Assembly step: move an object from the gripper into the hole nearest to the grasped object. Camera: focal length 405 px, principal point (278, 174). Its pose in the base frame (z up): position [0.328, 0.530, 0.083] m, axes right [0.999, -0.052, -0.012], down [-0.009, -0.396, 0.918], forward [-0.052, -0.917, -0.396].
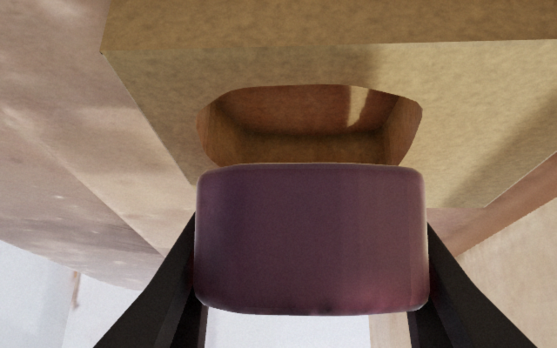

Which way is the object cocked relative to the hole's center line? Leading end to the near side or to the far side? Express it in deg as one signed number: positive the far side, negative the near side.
-16
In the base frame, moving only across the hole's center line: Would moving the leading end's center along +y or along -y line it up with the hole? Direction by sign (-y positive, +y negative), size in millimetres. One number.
-3.9
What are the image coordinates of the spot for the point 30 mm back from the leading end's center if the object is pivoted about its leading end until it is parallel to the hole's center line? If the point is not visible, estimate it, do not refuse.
(313, 275)
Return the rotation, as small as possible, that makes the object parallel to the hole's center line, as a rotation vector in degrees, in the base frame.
[-16, 0, 0]
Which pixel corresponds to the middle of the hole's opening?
(310, 148)
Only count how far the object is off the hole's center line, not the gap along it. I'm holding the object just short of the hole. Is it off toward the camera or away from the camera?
It's off away from the camera.
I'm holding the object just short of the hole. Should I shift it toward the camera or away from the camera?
I should shift it toward the camera.
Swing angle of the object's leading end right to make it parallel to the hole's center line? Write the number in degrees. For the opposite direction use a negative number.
-1
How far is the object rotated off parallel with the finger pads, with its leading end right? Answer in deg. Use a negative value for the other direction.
1
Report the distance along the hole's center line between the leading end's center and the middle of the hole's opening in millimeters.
8.2 mm
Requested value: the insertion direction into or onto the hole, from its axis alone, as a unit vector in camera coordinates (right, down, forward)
[0.01, -0.92, 0.40]
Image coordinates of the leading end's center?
(311, 177)
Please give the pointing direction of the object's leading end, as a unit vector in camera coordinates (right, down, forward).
[0.00, -0.99, 0.13]
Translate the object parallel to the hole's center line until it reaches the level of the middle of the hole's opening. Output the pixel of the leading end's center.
(310, 154)
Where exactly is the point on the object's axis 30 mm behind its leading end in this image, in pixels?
(312, 276)
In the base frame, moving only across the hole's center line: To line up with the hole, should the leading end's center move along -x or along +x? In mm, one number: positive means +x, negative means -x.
-0.2
